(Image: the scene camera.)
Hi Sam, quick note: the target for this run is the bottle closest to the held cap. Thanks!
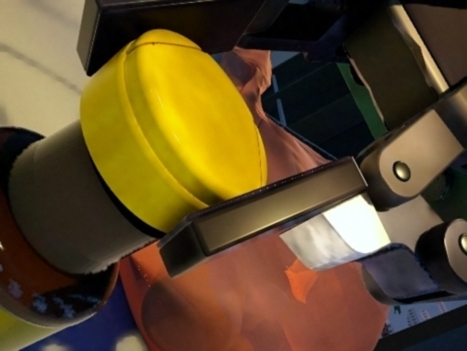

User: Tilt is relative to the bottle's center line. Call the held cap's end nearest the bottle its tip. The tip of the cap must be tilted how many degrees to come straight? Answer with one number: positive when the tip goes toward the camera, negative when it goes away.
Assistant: +13°
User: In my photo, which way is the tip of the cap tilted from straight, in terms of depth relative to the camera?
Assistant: Away from the camera
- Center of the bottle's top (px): (134, 171)
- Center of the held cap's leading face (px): (156, 149)
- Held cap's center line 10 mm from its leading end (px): (191, 126)
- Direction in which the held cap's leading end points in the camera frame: [-0.78, 0.43, 0.45]
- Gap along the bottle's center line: 8.0 mm
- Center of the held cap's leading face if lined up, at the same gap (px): (164, 155)
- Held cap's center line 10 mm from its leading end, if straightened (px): (195, 127)
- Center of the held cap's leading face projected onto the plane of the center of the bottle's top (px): (125, 166)
